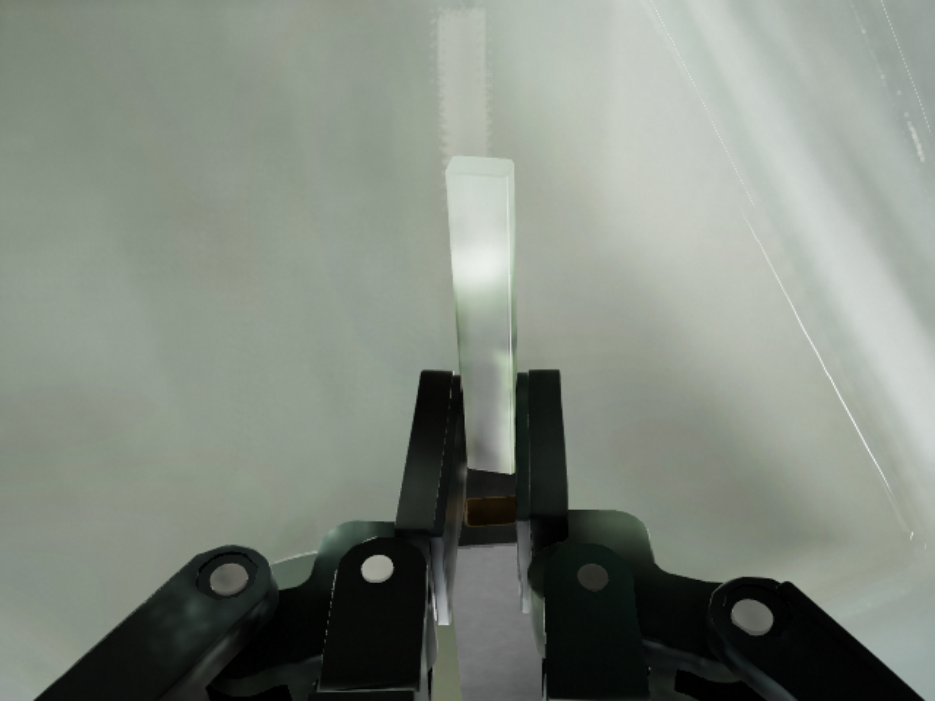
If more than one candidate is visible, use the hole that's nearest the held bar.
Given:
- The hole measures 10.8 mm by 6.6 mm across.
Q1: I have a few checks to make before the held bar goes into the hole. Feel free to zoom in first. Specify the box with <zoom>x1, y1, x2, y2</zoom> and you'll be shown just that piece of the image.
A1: <zoom>280, 260, 590, 570</zoom>
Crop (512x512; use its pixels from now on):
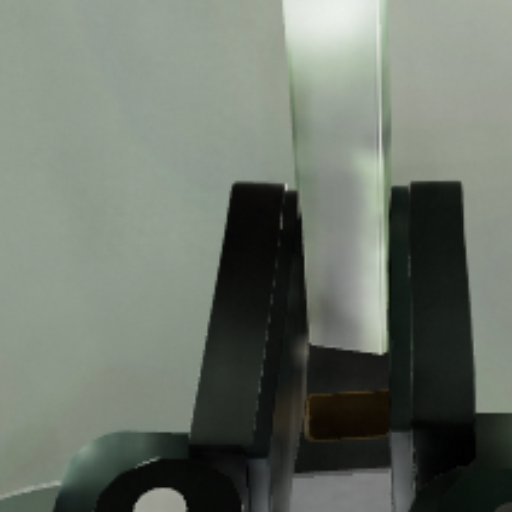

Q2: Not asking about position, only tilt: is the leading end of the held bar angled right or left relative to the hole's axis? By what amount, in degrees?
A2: 0°

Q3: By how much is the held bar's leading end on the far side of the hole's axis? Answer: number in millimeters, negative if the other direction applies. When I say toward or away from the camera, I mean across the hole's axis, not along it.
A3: +2.3

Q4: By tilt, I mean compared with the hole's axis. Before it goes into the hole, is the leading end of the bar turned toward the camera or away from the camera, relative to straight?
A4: away

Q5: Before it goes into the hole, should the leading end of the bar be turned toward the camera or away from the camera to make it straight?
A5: toward

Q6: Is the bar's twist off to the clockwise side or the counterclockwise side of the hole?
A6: clockwise

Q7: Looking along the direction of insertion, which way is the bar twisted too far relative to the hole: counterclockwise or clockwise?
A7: clockwise

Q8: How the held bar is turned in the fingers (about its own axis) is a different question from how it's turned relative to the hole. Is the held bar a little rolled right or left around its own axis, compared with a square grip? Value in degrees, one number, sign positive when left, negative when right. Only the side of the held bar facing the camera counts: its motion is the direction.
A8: +11

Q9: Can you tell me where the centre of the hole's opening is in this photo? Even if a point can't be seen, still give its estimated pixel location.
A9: [356, 415]

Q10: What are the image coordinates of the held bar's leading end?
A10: [350, 335]

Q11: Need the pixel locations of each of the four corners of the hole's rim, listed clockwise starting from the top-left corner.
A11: [306, 396], [401, 390], [406, 434], [309, 440]

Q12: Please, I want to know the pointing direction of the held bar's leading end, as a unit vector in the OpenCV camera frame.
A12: [0.05, 0.77, 0.63]

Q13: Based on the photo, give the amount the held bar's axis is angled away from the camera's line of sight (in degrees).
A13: 44

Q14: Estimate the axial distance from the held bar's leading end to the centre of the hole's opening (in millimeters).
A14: 10.3

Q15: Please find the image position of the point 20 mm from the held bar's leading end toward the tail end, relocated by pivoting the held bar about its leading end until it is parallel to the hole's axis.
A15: [343, 194]

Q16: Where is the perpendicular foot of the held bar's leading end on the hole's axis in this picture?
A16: [352, 349]

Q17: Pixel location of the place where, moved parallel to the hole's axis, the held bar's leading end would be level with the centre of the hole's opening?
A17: [353, 400]

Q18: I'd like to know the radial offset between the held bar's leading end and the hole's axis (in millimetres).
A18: 2.3
